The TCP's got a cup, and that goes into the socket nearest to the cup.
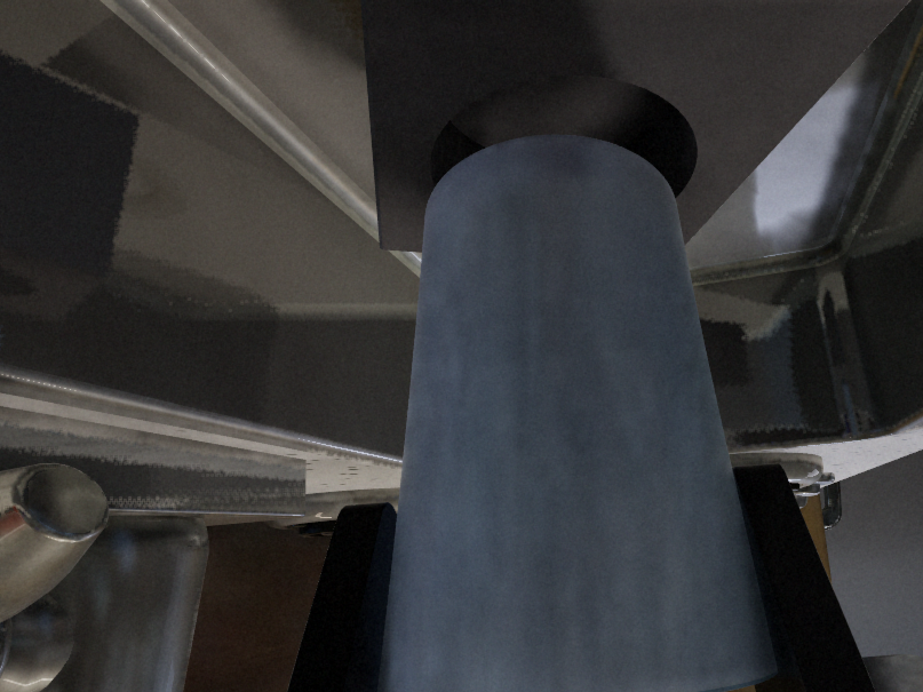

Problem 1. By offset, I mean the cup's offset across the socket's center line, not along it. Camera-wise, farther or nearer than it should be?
Nearer
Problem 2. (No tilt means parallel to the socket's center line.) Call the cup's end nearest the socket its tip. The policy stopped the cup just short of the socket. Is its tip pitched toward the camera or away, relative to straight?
Its tip is pitched away from the camera.
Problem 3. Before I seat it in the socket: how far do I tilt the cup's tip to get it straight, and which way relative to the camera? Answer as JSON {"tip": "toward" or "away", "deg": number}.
{"tip": "toward", "deg": 6}
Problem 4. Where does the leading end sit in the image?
(552, 224)
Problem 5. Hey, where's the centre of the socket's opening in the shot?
(565, 176)
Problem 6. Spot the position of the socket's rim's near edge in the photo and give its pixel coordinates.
(559, 74)
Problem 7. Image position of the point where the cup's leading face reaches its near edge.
(543, 128)
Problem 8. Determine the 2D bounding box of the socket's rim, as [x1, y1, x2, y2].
[430, 75, 697, 240]
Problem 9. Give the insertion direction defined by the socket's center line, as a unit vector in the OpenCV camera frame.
[-0.07, -0.98, 0.17]
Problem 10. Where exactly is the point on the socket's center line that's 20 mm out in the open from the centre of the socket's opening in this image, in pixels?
(573, 290)
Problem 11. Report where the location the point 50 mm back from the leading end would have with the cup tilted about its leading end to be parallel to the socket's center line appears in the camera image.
(574, 546)
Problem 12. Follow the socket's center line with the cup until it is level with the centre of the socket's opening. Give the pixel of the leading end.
(548, 166)
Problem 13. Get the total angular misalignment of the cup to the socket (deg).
6°
